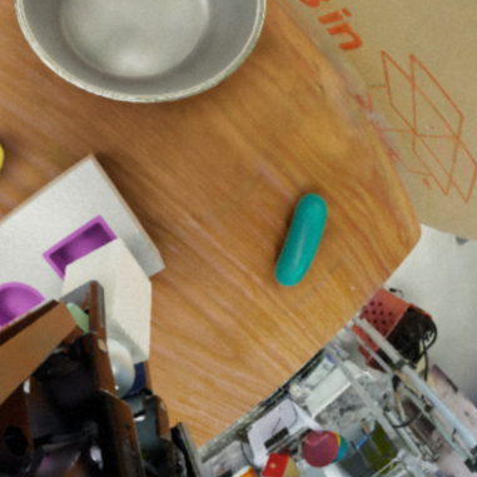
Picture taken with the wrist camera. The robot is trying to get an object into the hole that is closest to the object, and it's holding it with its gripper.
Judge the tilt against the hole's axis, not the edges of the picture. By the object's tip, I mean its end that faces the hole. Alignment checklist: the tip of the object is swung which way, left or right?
right

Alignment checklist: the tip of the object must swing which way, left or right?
left

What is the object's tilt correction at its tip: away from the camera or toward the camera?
The tip needs 8° away from the camera.

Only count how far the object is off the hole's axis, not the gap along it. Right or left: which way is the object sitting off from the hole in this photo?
right

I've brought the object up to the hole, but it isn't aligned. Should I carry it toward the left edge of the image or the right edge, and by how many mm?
The left edge, 10.3 mm

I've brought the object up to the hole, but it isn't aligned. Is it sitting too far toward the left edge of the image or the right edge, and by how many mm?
The right edge, 10.3 mm
